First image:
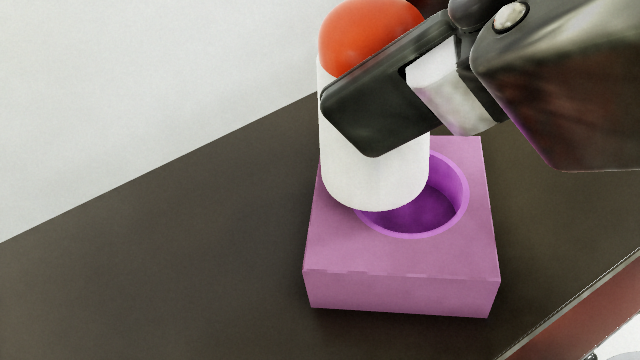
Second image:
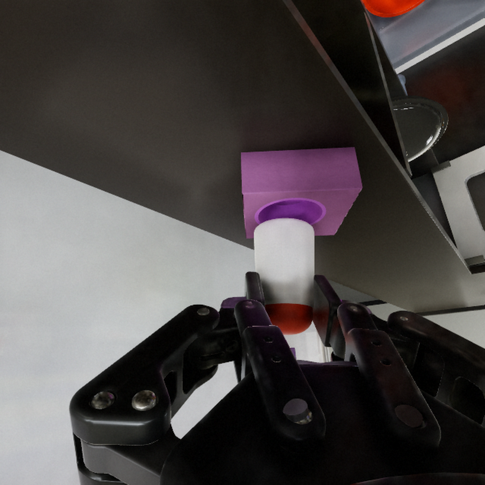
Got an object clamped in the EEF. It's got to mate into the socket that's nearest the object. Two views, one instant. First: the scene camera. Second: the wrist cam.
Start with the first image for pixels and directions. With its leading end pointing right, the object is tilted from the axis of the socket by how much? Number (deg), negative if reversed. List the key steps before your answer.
Leading end at [374, 174]
50 mm back along its center line: [372, 36]
If it were straight, that would be at [371, 42]
The difference has a component of 0.4 px right
At about 4.0 px/mm, that's 0.4 / 4.0 = 0.1 mm
Its tail end leans asin(0.1 / 50) = 0° that way
So: 0

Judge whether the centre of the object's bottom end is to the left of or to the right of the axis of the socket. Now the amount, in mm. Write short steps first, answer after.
Leading end at [374, 174], socket at [407, 188]
Gap along the axis ≈ 3.5 mm
Pushed straight in, it lands at [374, 181]
Its miss has a component of 33.2 px left
Scale that way ≈ 3.07 px/mm
Offset = 33.2 / 3.07 = 10.8 mm
So: Left, 10.8 mm

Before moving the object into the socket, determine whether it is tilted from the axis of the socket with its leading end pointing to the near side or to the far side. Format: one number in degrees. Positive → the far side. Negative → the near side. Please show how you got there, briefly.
If it were straight, the object would be seen about 41° from end-on
It's seen about 44° from end-on
Its tail end leans 44 - 41 = 3° to the far side, so its leading end points to the near side
So: -3

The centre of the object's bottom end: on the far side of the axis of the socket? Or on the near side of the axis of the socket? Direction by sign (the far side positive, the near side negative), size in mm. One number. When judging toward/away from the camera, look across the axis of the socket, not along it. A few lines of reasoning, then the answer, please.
The first image: leading end at [374, 174], socket at [407, 188]
The second image: leading end at [283, 229], socket at [289, 215]
Let g be the gap along the axis, d the offset away from the first image's camera, and s the offset to the right in the first image
s ≈ -10.8 mm
In the first image it looks 4.0 mm out along the axis: 0.64 g + 0.77 d + 0.04 s = 4.0
In the second image it looks 7.7 mm out along the axis: 0.9 g - 0.06 d - 0.44 s = 7.7
Solving: g = 3.5 mm, d = 2.9 mm
So: +2.9
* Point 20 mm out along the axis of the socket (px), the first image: [410, 145]
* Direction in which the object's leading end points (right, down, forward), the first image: [0.09, 0.69, 0.72]
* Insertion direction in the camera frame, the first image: [0.10, 0.65, 0.75]
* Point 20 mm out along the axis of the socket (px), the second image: [292, 249]
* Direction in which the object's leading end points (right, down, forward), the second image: [0.03, -0.93, 0.37]
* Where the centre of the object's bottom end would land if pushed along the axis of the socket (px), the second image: [283, 224]
